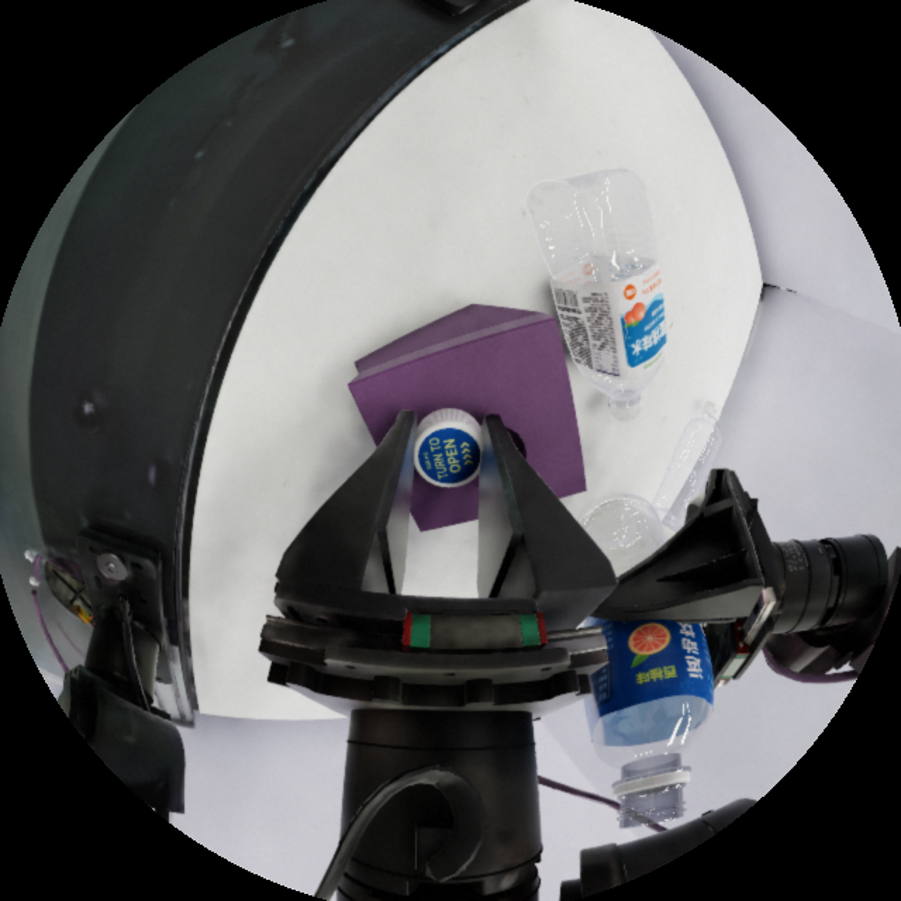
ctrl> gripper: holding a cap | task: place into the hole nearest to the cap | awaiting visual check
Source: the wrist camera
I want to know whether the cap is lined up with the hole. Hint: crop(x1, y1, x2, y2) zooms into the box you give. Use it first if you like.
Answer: crop(360, 310, 600, 550)
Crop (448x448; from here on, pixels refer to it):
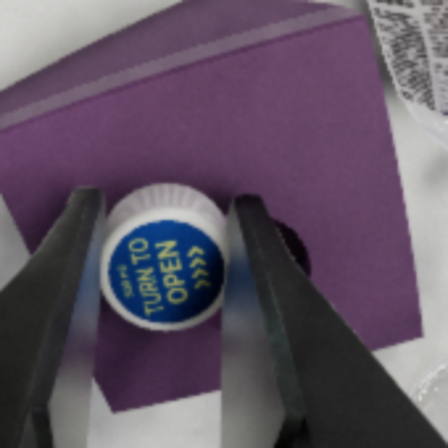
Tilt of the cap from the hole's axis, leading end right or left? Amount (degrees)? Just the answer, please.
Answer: left, 4 degrees
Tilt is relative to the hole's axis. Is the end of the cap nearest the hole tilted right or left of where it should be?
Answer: left
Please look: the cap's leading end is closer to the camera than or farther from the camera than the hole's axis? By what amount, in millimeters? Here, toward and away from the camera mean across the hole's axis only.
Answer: closer, 10.6 mm
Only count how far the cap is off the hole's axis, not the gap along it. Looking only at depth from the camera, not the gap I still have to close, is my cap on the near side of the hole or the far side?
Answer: It's on the near side.
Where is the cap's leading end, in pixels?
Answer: (165, 243)
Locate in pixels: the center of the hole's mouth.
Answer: (242, 275)
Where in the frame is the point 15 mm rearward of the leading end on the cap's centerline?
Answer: (166, 272)
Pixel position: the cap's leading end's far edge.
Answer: (168, 299)
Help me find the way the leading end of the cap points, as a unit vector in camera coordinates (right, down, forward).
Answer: [-0.02, -0.43, 0.90]
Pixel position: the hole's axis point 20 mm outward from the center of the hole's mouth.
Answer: (247, 321)
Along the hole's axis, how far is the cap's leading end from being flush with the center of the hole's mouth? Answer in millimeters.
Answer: 2.7 mm
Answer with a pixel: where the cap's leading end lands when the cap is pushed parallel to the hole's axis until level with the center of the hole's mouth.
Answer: (166, 238)
